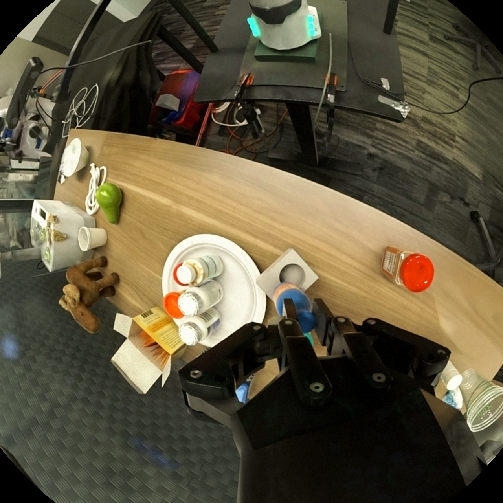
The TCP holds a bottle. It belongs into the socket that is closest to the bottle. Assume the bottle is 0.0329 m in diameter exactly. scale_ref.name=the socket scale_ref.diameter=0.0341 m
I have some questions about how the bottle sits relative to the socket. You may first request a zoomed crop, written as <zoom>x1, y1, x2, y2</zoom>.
<zoom>220, 250, 320, 350</zoom>
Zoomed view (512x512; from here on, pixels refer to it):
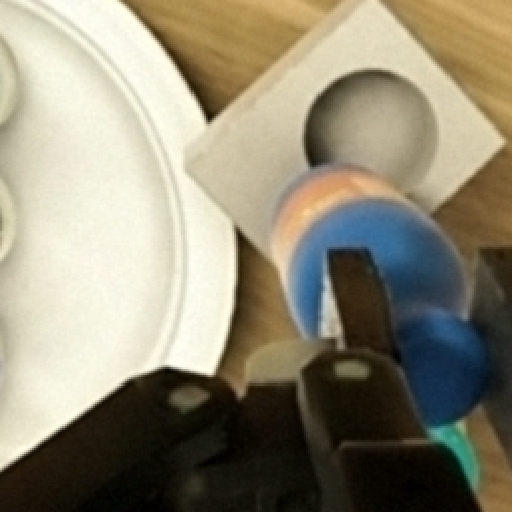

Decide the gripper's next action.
Shift the bottle 9.8 mm to the right and 20.1 mm toward the top of the picture. Then guide it straight in.

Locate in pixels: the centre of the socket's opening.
[371, 137]

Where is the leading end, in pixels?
[338, 230]

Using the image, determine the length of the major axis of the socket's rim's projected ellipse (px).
137 px

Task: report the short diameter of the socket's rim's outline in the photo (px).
134 px

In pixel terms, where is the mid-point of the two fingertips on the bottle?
[415, 305]

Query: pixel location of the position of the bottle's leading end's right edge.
[407, 229]

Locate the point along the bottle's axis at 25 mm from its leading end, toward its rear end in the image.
[353, 253]

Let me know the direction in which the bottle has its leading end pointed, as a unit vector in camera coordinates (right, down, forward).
[0.03, 0.00, 1.00]

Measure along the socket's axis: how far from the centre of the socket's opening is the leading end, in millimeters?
Can't tell exactly from nearly end-on: probably 5 to 34 mm. A look from the side would help.

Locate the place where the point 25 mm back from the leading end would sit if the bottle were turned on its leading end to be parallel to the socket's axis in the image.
[353, 254]

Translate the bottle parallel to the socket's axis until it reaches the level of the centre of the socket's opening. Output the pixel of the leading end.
[330, 218]

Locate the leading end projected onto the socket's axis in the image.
[381, 145]
